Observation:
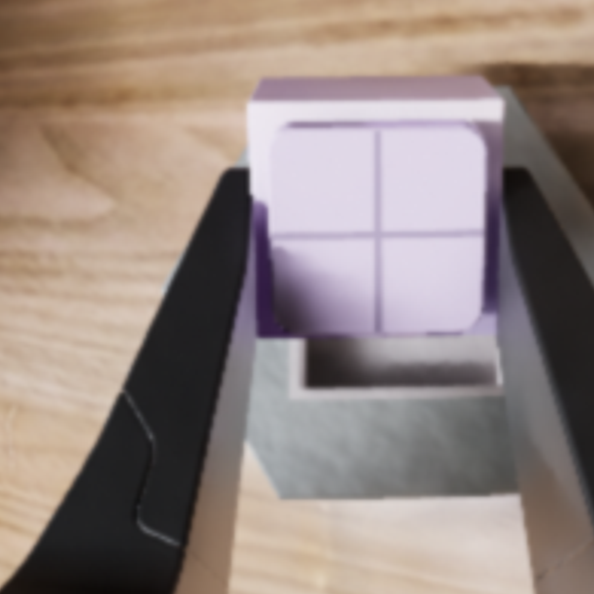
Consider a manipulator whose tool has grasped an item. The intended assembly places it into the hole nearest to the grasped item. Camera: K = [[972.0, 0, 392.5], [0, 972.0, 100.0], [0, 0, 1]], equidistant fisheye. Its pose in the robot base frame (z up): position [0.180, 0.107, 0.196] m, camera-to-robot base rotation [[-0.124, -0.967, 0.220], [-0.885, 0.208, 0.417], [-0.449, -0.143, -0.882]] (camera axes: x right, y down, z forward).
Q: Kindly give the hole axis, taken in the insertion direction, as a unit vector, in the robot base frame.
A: [-0.09, 0.45, -0.89]
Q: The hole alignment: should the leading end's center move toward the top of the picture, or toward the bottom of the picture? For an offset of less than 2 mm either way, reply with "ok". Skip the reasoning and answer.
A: Down
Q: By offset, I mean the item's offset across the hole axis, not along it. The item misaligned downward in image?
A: No
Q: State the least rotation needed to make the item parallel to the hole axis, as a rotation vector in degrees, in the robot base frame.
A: [0, 26, 13]
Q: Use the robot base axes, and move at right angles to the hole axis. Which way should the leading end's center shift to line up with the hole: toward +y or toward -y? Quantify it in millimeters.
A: -y, 2.5 mm
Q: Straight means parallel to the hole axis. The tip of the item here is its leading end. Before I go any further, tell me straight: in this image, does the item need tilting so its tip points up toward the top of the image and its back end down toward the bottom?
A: No
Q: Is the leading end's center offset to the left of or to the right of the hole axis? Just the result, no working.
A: Left
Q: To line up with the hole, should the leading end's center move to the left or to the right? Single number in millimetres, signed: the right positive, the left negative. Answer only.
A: 3.7
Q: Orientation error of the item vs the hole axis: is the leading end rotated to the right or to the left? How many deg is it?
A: Left, 4°
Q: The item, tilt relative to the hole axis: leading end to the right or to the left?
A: Left
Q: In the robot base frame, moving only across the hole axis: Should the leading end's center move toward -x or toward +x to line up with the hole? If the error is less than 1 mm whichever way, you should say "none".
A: -x
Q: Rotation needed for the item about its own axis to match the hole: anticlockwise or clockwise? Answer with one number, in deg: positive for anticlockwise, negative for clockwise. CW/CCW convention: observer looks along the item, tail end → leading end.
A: 0
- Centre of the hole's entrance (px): (399, 287)
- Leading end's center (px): (372, 183)
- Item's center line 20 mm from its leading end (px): (377, 226)
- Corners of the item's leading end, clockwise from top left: (259, 77), (482, 74), (478, 283), (267, 286)
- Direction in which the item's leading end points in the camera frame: [-0.05, -0.18, 0.98]
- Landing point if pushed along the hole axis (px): (377, 220)
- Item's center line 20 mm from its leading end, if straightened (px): (366, 147)
